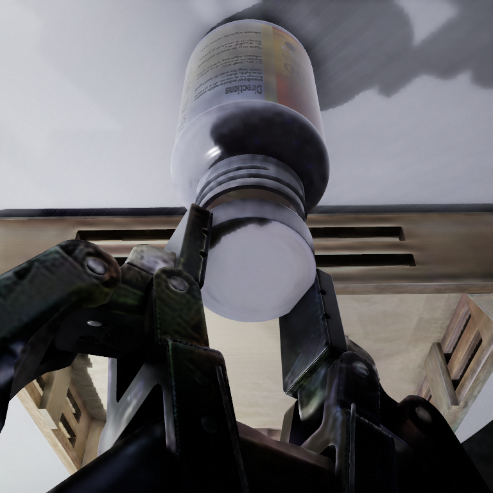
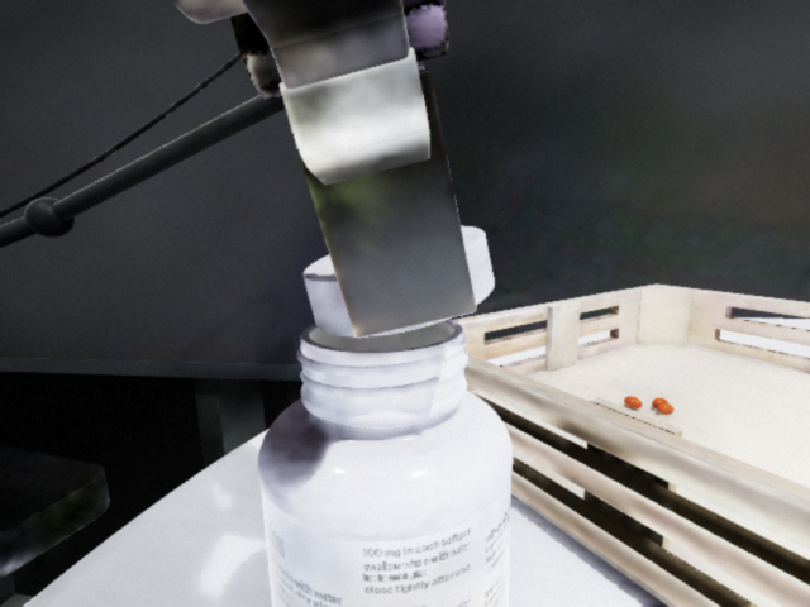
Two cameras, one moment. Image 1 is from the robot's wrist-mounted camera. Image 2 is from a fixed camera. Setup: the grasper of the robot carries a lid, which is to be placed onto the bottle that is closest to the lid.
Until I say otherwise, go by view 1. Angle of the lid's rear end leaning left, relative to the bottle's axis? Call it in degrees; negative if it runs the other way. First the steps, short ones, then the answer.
Leading end at (251, 252)
10 mm back along its center line: (251, 271)
If it were straight, that would be at (251, 276)
The difference has a component of 0.3 px left
At about 3.28 px/mm, that's 0.3 / 3.28 = 0.1 mm
Its rear end leans asin(0.1 / 10) = 1° that way, so its leading end points right
=> 1
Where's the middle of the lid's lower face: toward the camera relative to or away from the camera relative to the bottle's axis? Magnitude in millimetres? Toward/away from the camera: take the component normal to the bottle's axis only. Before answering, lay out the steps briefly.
View 1: leading end at (251, 252), bottle at (250, 226)
View 2: leading end at (404, 298), bottle at (382, 328)
Let g be the gap along the axis, d the offset away from view 1's camera, and s the offset to the right in view 1
s ≈ 0.1 mm
In view 1 it looks 8.4 mm out along the axis: 0.69 g + 0.72 d = 8.4
In view 2 it looks 6.6 mm out along the axis: 0.97 g + 0.12 d + 0.22 s = 6.6
Solving: g = 6.1 mm, d = 5.9 mm
=> Away, 5.9 mm
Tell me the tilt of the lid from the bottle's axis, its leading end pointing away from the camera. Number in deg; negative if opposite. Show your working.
If it were straight, the lid would be seen about 47° from end-on
It's seen about 34° from end-on
Its rear end leans 47 - 34 = 13° toward the camera, so its leading end points away from the camera
=> 13
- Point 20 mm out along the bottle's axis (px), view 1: (251, 274)
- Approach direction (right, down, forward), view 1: [0.00, -0.72, 0.69]
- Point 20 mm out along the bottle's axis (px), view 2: (379, 236)
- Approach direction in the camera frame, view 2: [0.02, 0.98, 0.20]
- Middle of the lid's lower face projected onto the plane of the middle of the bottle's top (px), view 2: (404, 325)
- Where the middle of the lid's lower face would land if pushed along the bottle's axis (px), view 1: (251, 239)
